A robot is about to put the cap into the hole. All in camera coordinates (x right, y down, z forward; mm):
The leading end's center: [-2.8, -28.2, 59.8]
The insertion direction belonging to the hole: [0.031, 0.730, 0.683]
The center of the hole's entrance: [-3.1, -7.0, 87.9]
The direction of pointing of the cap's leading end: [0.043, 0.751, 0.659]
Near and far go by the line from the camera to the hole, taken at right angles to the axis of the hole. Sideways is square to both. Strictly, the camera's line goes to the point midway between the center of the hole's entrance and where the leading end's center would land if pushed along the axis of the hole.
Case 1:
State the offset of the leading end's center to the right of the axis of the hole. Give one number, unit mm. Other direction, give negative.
1.0
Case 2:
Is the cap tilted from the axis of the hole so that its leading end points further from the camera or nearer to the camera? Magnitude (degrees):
nearer, 2°
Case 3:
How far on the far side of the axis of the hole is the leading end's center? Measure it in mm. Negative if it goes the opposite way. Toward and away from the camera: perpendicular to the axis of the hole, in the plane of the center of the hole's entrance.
-6.1
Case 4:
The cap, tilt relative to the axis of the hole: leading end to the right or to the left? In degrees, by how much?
right, 1°
